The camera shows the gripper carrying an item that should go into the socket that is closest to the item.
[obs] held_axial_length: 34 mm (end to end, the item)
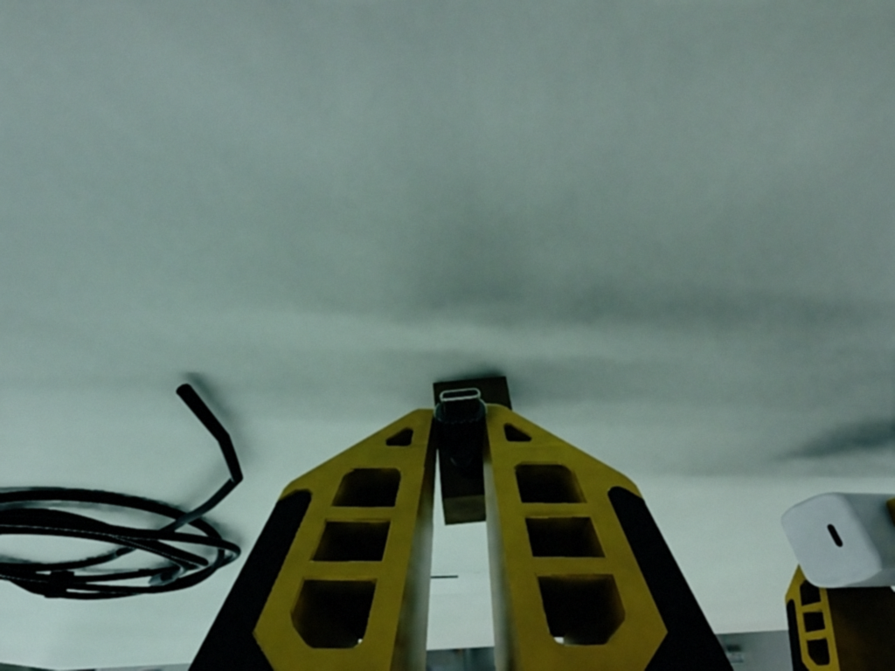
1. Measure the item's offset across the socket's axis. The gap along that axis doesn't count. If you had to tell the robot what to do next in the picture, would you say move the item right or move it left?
I'd say move it right.
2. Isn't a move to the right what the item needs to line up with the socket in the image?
Yes
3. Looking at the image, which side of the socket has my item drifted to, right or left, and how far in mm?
Left, 5.5 mm
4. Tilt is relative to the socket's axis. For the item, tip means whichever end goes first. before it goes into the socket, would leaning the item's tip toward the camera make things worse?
no
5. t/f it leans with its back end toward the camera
true
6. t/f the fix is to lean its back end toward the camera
false
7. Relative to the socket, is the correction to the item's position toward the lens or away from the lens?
Away from the lens
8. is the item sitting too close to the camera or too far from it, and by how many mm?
too close to the camera, 3.8 mm
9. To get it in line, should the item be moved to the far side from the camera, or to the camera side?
To the far side from the camera, 3.8 mm.
